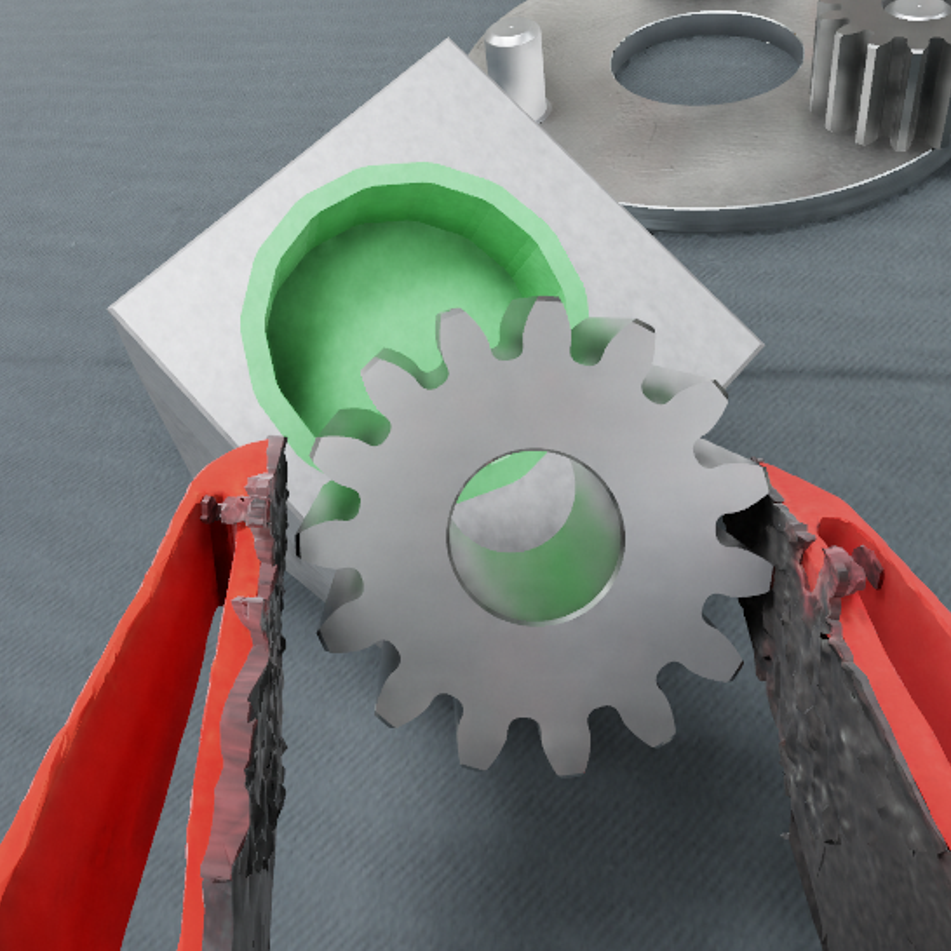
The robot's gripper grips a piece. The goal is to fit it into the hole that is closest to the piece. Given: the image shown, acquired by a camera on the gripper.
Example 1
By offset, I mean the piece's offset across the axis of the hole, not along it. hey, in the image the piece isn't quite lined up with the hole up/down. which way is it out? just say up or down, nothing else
down
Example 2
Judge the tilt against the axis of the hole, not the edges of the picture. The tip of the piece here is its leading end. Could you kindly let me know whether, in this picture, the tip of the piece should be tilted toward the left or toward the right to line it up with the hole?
The tip should be tilted toward the left.
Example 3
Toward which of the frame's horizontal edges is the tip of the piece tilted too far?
Toward the top edge
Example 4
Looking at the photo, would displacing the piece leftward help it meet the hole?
Yes
